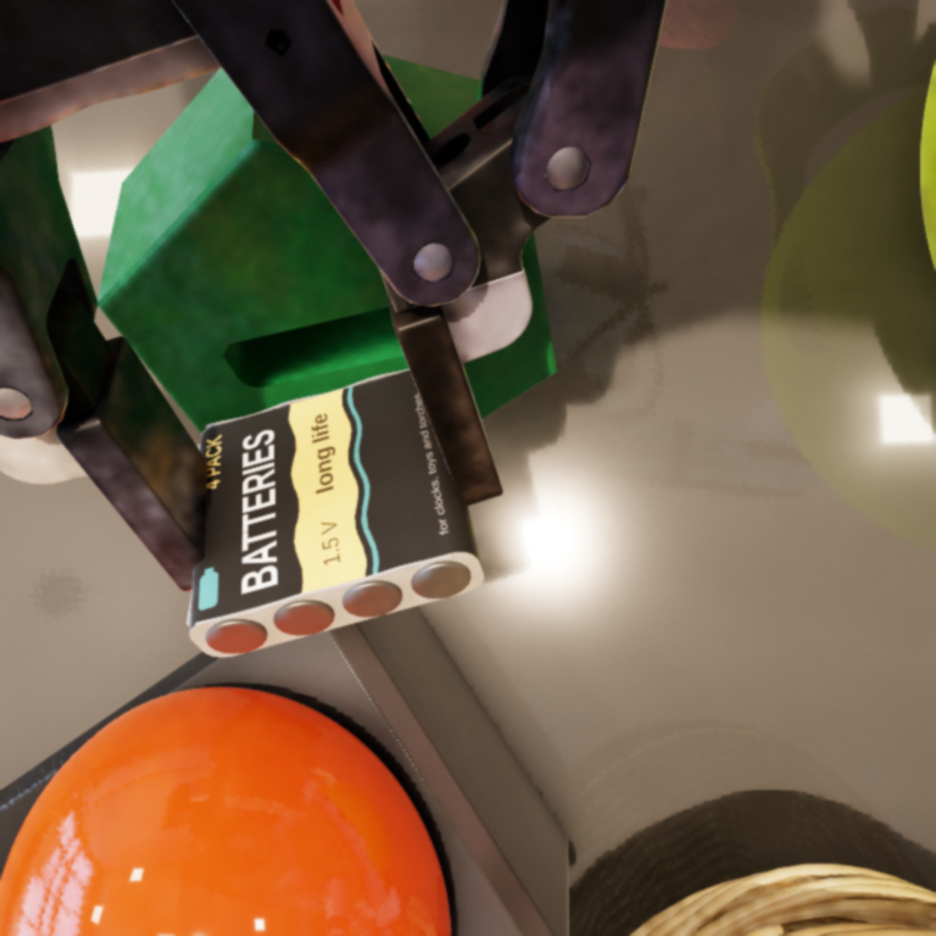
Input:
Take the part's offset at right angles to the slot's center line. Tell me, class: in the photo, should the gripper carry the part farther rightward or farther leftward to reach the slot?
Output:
It should carry it farther rightward.

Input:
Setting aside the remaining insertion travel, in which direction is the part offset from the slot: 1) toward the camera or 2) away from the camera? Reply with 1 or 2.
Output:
2

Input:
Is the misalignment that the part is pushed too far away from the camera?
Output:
Yes

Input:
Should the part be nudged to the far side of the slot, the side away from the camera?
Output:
No

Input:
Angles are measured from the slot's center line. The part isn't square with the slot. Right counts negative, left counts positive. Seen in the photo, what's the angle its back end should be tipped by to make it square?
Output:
3°

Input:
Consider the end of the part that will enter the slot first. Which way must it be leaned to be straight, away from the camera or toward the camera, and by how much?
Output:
Toward the camera, 7°
